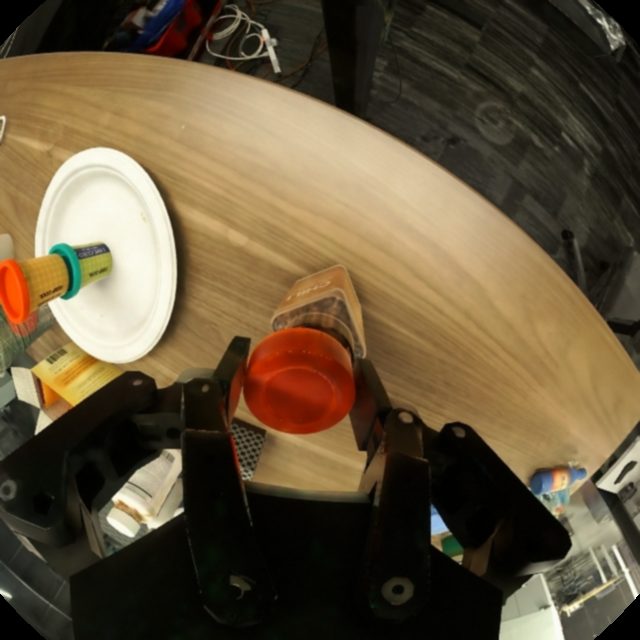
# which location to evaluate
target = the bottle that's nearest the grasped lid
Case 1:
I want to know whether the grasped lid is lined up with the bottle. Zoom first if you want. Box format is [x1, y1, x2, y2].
[210, 260, 380, 430]
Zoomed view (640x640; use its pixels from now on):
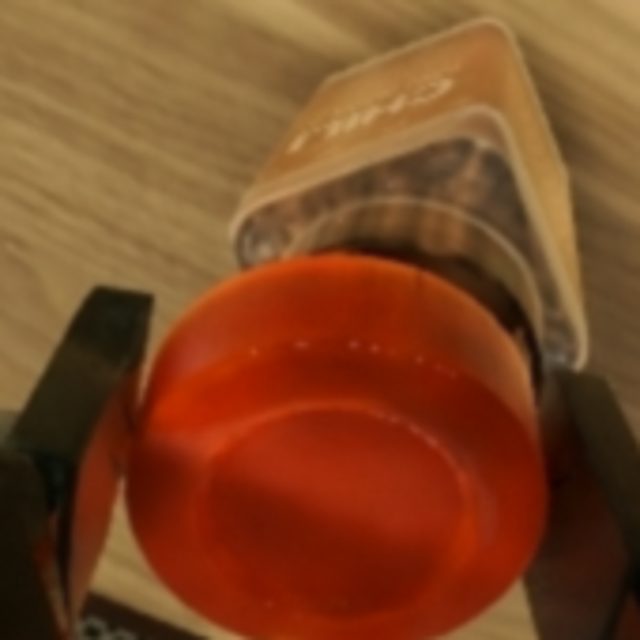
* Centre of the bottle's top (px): (391, 376)
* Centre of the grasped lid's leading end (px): (338, 426)
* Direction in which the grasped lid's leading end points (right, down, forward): [-0.03, -0.44, 0.90]
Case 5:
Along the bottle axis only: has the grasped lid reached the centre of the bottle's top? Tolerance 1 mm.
No
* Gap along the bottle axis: 13 mm
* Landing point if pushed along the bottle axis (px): (353, 373)
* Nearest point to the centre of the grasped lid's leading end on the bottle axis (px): (379, 429)
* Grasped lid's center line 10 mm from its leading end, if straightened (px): (324, 475)
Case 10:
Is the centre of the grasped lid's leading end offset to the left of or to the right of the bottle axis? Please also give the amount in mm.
5 mm left
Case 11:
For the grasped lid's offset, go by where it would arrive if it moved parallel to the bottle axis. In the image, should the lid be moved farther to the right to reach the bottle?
Yes
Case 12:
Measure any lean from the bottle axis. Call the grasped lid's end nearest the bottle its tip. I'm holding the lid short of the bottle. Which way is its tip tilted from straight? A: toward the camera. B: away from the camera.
A
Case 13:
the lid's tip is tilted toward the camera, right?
yes
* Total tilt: 8°
